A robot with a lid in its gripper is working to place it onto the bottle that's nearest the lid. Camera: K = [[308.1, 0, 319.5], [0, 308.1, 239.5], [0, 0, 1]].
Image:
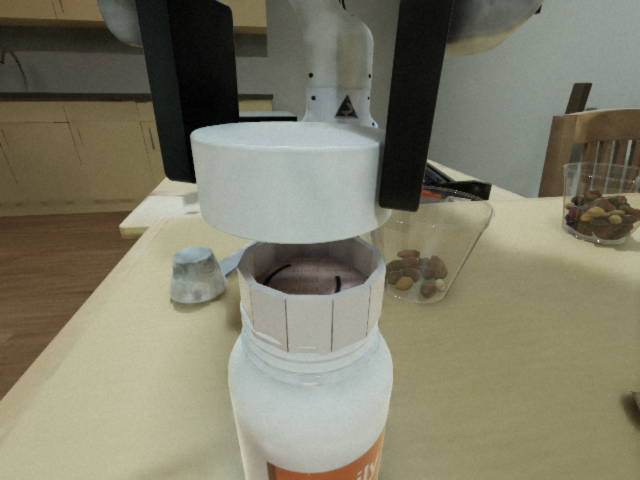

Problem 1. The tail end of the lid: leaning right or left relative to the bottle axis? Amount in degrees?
right, 1.0°

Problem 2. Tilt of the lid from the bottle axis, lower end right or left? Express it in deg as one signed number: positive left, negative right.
1.0

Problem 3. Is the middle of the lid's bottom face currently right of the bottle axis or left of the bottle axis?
left

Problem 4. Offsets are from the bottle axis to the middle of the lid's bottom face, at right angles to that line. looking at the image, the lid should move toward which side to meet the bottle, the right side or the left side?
the right side

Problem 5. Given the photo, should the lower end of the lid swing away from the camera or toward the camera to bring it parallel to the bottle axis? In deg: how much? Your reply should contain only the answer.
toward, 0.6°
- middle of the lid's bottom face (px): (298, 203)
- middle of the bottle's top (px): (312, 257)
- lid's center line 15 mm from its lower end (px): (297, 139)
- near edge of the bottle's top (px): (314, 301)
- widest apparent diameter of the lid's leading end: 190 px
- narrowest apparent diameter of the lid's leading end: 65 px
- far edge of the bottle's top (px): (310, 228)
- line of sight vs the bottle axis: 61.5°
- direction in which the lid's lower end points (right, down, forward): [-0.02, 0.90, 0.43]

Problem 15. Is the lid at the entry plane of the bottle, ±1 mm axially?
no
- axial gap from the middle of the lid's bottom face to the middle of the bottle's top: 15 mm
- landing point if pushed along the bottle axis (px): (299, 258)
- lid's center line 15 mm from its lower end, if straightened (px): (296, 139)
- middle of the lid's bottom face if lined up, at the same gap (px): (312, 203)
